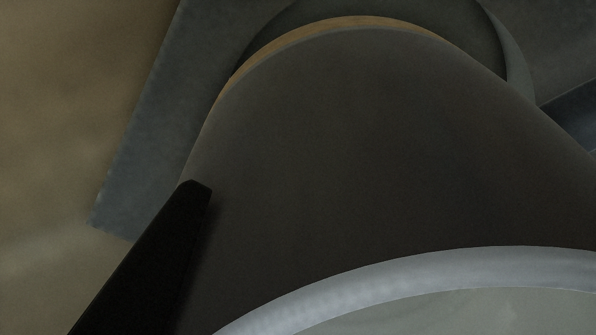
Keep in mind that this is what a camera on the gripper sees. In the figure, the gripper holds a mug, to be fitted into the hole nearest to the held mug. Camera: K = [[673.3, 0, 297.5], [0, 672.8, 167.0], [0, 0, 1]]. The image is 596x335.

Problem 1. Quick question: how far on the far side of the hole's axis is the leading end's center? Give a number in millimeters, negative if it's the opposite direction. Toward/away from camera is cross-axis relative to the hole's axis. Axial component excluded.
+4

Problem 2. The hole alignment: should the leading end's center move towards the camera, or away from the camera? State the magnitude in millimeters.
towards, 4 mm

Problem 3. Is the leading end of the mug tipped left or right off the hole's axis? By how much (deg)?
left, 1°

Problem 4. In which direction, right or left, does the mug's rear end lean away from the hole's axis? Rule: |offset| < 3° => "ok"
ok

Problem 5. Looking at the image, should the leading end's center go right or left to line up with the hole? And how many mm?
right, 7 mm

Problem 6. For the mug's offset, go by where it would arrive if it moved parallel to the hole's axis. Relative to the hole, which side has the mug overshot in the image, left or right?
Left
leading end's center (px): (351, 167)
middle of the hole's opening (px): (375, 137)
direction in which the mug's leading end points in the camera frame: [-0.02, -0.42, 0.91]
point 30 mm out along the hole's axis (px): (390, 194)

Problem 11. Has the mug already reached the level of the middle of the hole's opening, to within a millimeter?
no
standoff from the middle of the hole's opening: 6 mm
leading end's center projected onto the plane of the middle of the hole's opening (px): (349, 156)
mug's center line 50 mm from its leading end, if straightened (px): (371, 290)
